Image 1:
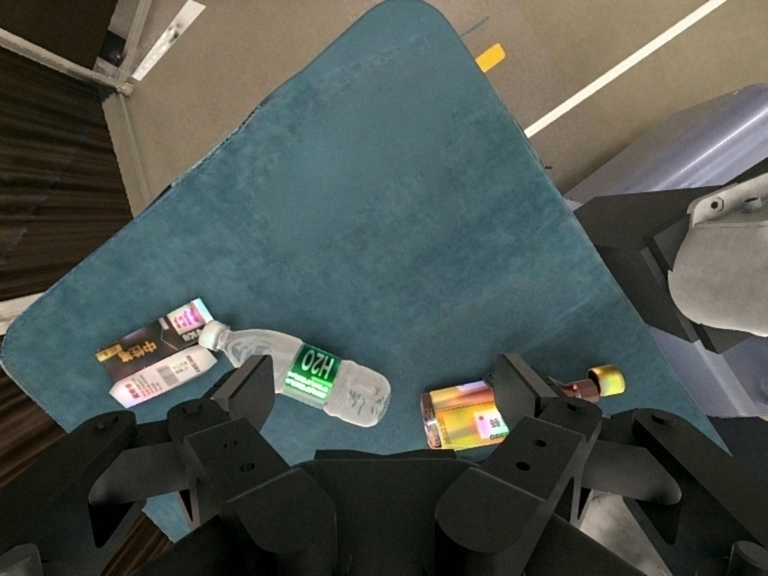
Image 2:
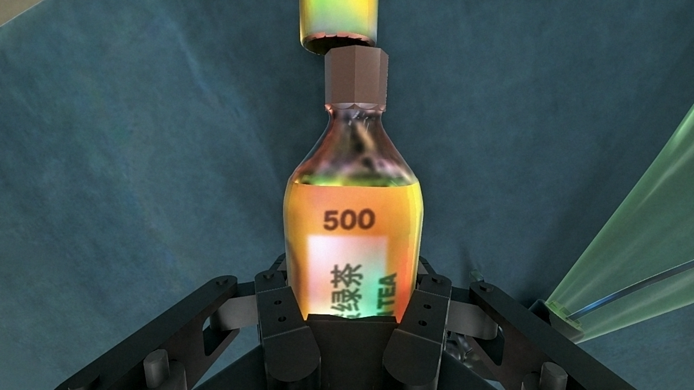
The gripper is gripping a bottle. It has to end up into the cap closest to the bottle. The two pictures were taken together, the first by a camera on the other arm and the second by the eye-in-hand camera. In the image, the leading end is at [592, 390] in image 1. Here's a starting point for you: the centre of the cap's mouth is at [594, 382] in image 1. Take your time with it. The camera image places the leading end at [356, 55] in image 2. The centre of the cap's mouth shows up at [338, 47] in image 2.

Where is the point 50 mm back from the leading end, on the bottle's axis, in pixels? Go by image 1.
[550, 398]
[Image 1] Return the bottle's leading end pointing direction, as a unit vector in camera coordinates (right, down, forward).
[0.97, -0.22, -0.06]
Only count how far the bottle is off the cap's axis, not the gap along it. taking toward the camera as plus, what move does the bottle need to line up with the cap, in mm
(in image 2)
-2.6 mm
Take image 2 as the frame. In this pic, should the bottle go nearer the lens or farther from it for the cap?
Farther
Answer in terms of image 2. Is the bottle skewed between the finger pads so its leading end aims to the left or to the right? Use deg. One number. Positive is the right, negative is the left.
0.1
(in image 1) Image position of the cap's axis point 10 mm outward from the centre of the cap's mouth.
[585, 384]
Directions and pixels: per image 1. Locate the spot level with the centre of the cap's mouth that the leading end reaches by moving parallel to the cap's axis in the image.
[595, 389]
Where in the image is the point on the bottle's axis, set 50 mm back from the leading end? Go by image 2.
[354, 169]
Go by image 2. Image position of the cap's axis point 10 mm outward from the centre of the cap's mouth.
[338, 72]
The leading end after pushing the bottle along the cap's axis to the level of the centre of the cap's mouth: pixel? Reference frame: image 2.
[356, 46]
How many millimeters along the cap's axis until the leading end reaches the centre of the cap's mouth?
3.5 mm
